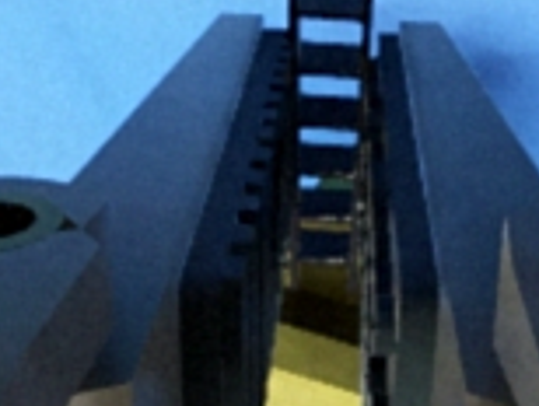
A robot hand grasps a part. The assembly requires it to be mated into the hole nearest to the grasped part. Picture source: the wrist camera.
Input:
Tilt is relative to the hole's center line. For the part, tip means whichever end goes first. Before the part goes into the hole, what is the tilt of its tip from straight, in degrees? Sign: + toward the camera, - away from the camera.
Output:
+24.1°
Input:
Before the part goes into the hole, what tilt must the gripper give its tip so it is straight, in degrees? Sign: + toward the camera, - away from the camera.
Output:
-24.1°
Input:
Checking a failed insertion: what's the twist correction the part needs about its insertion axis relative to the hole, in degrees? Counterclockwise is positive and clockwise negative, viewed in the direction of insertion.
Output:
-13.7°
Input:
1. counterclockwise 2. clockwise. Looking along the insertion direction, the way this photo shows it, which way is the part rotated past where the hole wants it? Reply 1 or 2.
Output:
1
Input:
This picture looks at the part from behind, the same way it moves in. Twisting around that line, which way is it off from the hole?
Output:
Counterclockwise.
